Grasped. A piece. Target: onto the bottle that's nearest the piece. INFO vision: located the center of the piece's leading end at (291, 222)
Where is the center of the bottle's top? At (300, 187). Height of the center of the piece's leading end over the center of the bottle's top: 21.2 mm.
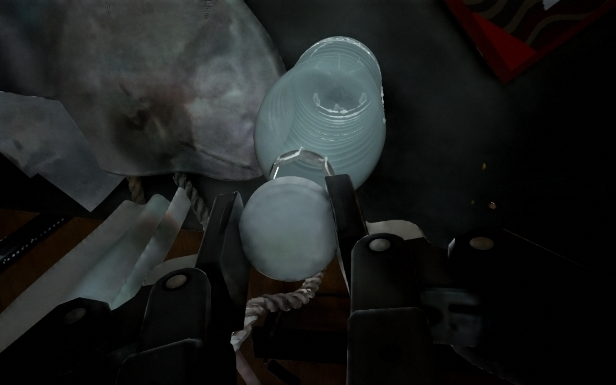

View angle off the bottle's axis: 27°
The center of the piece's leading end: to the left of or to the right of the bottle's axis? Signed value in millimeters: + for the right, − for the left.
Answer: +1
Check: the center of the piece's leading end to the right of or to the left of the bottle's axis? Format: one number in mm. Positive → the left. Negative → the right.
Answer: -1
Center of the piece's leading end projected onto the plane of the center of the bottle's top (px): (300, 192)
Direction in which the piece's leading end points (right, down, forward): [0.00, -0.24, 0.97]
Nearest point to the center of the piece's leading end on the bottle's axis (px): (290, 217)
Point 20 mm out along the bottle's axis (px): (291, 215)
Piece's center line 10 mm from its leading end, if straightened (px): (285, 240)
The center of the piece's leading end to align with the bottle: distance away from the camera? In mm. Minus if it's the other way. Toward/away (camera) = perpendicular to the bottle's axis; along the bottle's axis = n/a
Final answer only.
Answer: -2
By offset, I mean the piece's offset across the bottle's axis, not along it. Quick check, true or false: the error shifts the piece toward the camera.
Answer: False
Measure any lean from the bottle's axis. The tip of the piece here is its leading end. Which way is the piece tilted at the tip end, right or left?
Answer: Left
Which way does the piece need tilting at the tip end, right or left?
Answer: Right
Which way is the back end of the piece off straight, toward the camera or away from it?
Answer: Toward the camera, by 14°.
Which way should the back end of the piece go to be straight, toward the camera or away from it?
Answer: Away from the camera, by 14°.
